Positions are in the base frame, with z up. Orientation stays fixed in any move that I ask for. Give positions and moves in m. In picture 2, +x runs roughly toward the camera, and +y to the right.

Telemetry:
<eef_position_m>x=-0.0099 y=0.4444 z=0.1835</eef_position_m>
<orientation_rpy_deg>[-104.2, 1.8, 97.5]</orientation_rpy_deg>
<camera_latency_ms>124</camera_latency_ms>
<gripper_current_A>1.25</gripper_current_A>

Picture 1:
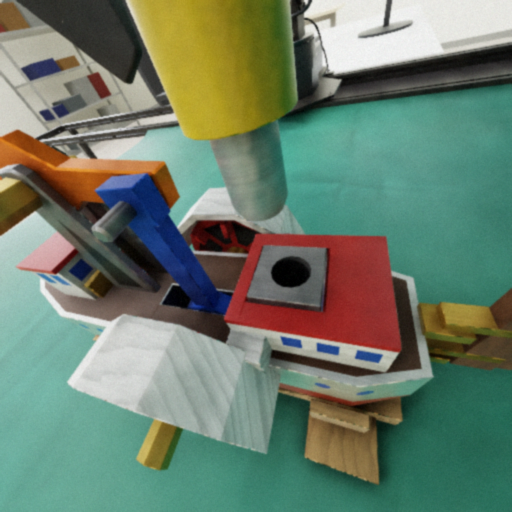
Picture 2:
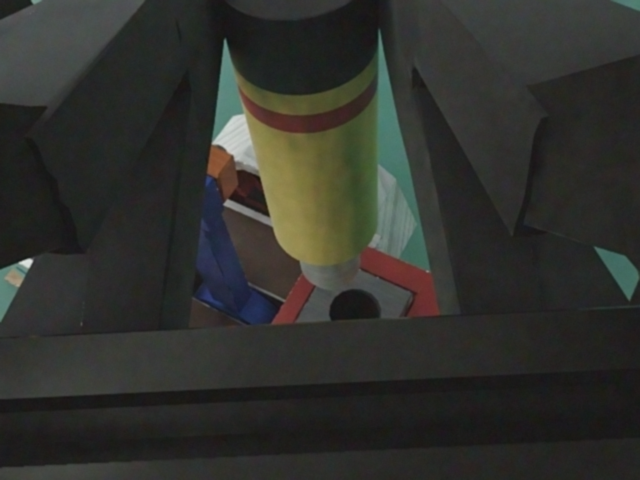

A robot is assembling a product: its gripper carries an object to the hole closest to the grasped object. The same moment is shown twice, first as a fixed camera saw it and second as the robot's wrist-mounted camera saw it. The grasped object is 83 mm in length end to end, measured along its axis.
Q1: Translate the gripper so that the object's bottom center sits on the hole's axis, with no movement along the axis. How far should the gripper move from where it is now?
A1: x=-0.0035 y=0.0047 z=0.0000

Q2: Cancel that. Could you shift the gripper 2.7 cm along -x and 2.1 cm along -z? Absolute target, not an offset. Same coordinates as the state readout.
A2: x=-0.0369 y=0.4444 z=0.1625

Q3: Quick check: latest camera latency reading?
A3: 124 ms
